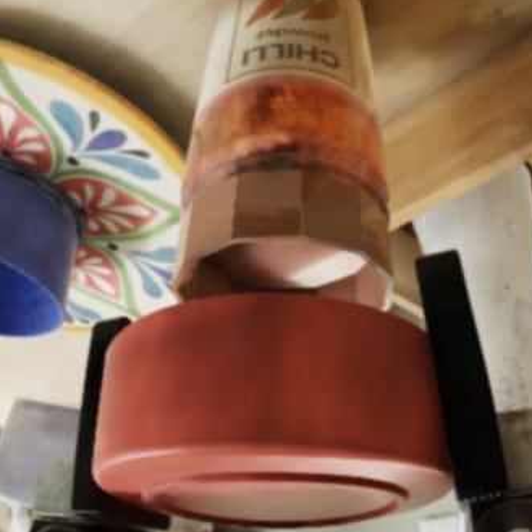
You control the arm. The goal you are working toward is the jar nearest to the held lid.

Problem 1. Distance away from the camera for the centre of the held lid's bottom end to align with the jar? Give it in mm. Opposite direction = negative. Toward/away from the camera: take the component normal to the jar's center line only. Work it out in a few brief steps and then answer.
Leading end at (276, 387), jar at (282, 299)
Gap along the axis ≈ 27.1 mm
Pushed straight on, it lands at (279, 250)
Its miss has a component of 48.5 px closer to the camera
Scale that way ≈ 2.46 px/mm
Offset = 48.5 / 2.46 = 19.7 mm
Answer: 19.7
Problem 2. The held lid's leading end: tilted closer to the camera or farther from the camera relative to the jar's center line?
Farther
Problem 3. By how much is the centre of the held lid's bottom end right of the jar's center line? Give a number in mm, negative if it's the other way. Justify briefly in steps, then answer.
Leading end at (276, 387), jar at (282, 299)
Gap along the axis ≈ 27.1 mm
Pushed straight on, it lands at (279, 250)
Its miss has a component of 4.4 px left
Scale that way ≈ 4.85 px/mm
Offset = 4.4 / 4.85 = 0.9 mm
Answer: -0.9
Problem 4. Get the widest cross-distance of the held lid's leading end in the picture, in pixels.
342
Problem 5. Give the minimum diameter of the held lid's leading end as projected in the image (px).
147
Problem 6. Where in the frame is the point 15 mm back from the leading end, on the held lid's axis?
(275, 474)
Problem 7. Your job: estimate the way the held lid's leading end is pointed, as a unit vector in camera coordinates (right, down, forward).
[-0.02, -0.78, 0.63]
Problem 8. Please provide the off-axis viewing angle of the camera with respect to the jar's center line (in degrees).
62
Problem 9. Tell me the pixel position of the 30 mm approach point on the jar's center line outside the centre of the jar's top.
(280, 431)
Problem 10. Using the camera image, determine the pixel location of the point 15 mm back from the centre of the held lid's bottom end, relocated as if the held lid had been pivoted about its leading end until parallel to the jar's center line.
(275, 476)
